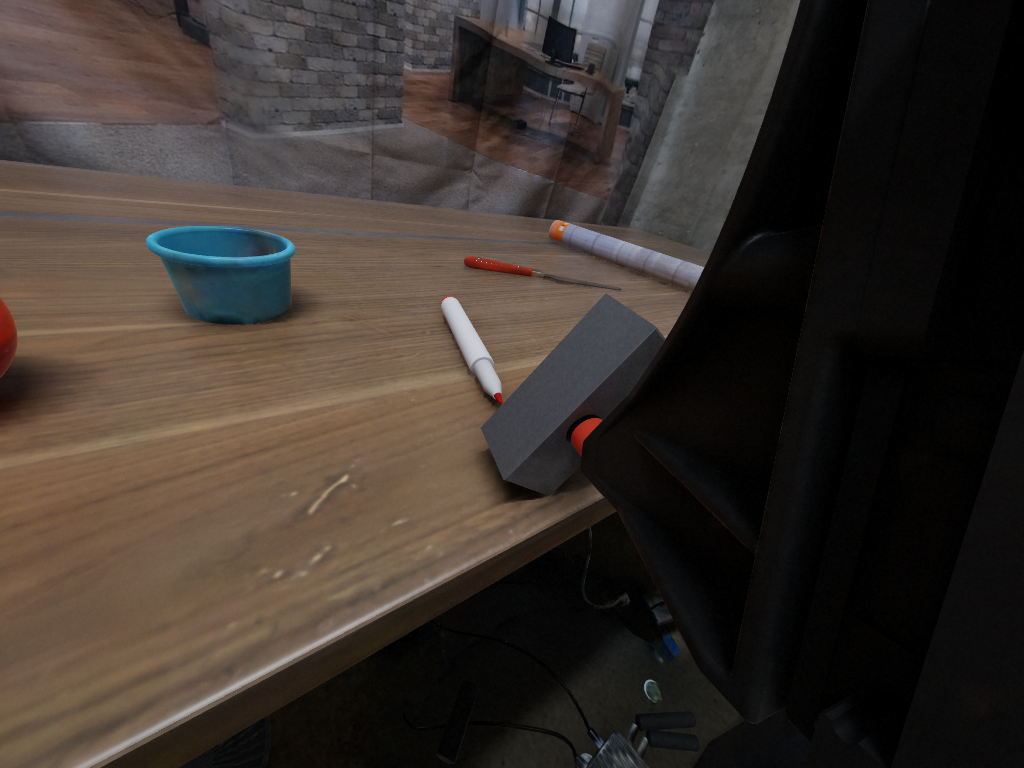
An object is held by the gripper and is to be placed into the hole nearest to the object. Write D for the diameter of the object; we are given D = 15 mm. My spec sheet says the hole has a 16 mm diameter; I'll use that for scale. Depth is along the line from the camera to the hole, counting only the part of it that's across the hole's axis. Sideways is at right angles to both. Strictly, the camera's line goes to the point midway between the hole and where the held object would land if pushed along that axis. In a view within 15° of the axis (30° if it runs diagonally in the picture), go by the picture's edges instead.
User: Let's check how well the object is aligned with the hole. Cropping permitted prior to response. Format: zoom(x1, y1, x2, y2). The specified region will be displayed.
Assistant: zoom(540, 390, 640, 490)
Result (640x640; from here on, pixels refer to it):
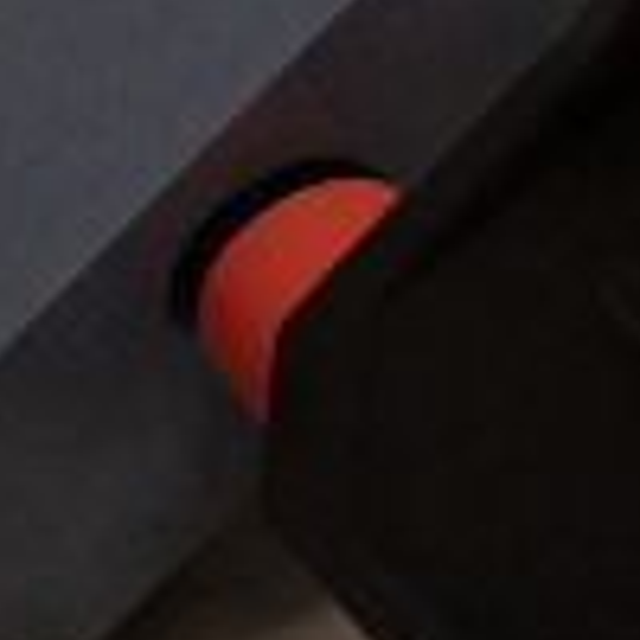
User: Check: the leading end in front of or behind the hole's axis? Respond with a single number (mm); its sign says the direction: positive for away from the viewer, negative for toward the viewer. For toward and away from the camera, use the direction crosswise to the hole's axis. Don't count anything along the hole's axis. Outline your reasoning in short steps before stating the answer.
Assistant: Leading end at (305, 271), hole at (283, 258)
Gap along the axis ≈ 2.2 mm
Pushed straight in, it lands at (287, 248)
Its miss has a component of 5.8 px toward the viewer
Scale that way ≈ 9.77 px/mm
Offset = 5.8 / 9.77 = 0.6 mm
So: -0.6
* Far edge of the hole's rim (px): (329, 318)
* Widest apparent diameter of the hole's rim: 260 px
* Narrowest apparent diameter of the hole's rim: 156 px
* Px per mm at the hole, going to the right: 16.2
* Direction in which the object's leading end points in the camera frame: [-0.34, -0.57, 0.75]
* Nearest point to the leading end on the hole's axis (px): (301, 282)
